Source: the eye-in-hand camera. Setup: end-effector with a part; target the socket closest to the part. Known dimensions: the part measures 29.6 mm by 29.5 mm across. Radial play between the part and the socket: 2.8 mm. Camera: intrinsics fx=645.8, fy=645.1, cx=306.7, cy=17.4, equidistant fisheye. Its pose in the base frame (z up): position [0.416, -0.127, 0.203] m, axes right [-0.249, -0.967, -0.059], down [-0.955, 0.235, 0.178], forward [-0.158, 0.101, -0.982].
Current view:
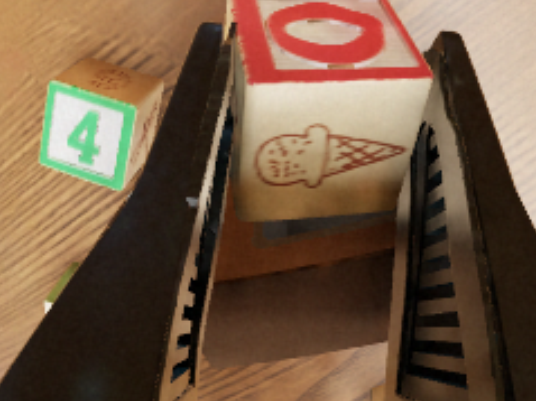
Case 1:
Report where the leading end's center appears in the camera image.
(303, 161)
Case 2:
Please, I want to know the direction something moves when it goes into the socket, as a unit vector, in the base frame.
[-0.97, 0.00, -0.25]
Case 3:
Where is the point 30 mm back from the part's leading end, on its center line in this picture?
(324, 29)
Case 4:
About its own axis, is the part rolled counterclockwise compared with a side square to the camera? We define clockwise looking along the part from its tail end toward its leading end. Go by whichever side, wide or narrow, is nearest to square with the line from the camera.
Yes
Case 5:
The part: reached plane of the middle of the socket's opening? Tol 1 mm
No
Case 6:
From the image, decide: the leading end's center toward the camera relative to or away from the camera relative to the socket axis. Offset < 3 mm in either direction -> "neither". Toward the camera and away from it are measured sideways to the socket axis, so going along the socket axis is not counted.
Toward
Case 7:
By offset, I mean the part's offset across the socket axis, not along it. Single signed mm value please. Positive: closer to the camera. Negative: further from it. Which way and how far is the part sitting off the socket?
14
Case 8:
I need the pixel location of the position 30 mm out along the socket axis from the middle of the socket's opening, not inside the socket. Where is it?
(306, 56)
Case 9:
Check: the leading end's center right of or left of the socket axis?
Left
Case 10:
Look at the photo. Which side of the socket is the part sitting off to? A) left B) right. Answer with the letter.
A
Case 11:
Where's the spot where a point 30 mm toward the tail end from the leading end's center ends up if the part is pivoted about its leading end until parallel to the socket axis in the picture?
(257, 24)
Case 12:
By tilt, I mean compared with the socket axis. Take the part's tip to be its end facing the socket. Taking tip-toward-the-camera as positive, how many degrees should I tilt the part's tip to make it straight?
10.2 degrees
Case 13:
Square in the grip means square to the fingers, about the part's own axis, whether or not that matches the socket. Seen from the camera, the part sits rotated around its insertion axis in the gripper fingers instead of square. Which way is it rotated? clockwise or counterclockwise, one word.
counterclockwise
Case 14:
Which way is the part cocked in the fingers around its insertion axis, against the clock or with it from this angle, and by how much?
Against the clock, 11.5°
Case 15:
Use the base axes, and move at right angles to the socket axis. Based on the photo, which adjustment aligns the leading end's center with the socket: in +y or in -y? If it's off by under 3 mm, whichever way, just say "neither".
-y
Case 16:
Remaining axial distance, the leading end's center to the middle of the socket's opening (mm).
15 mm
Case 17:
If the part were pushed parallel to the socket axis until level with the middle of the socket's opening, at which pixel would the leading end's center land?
(323, 218)
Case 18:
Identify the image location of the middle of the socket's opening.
(341, 171)
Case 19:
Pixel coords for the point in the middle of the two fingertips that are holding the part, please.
(331, 40)
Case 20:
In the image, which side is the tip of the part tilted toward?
Left
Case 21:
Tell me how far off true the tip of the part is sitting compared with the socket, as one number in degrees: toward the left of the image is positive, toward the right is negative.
20.2°
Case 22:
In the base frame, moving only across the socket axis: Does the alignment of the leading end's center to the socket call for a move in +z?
No
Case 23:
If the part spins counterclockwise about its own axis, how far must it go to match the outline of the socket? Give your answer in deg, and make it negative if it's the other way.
-10.2
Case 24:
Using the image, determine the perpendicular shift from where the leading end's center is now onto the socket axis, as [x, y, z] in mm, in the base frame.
[3.6, -4.5, -14.2]
